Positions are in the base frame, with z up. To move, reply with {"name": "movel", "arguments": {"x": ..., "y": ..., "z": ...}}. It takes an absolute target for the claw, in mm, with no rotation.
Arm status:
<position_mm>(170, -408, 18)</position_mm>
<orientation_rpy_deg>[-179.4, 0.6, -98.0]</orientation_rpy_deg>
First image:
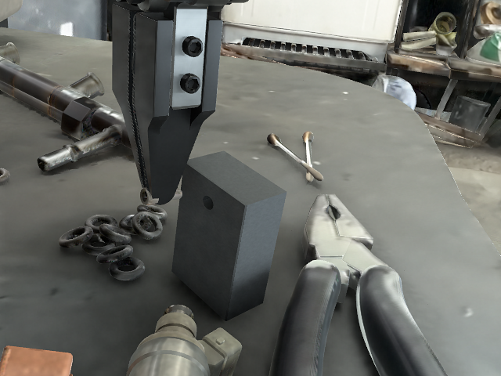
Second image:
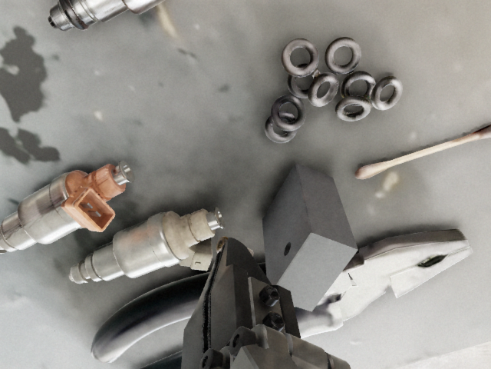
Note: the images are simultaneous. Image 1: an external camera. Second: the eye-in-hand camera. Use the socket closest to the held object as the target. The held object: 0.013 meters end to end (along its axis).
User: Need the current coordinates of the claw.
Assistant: (170, -408, 18)

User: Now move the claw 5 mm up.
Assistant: {"name": "movel", "arguments": {"x": 170, "y": -408, "z": 23}}
